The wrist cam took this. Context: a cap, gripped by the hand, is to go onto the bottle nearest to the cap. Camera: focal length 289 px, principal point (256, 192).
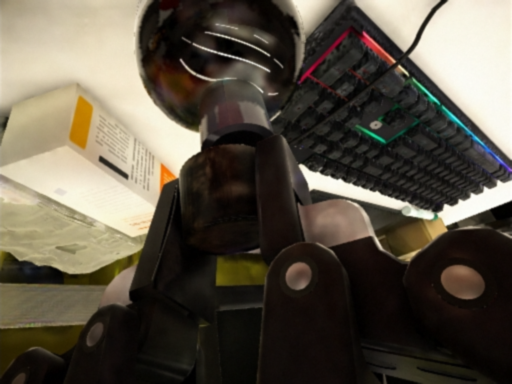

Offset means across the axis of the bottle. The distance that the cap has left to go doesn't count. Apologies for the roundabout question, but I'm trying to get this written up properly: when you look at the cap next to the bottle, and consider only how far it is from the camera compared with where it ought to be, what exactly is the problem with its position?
It's too far from the camera
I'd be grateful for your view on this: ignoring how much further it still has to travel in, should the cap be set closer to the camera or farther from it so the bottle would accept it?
closer
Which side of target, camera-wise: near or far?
Far.
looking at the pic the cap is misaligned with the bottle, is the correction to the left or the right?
to the right
